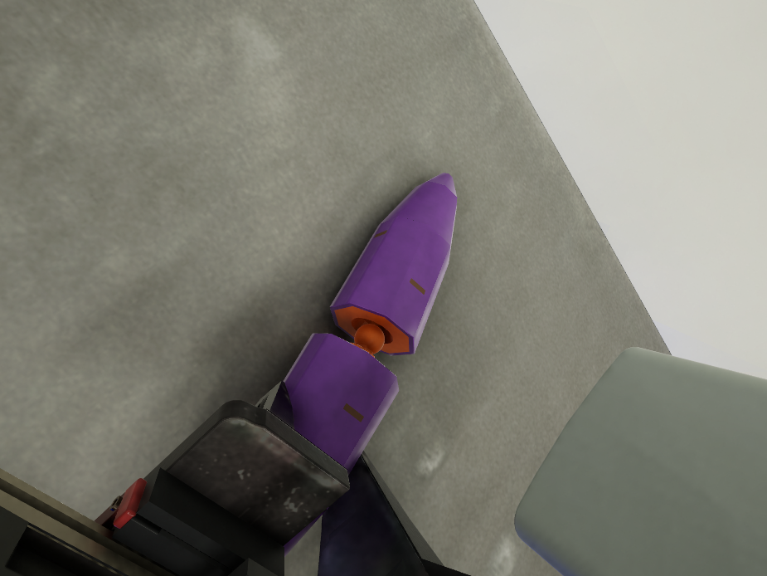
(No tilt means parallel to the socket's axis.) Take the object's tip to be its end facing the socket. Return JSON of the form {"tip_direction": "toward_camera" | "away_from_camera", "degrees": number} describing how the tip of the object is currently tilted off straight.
{"tip_direction": "toward_camera", "degrees": 4}

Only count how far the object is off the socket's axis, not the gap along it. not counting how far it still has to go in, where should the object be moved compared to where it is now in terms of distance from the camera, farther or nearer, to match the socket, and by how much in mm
farther, 6.9 mm

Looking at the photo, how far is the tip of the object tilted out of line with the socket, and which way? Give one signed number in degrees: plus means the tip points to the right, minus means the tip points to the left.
5°

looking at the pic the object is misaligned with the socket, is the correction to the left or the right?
to the left

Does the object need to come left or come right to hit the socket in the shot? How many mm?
Left, 1.0 mm
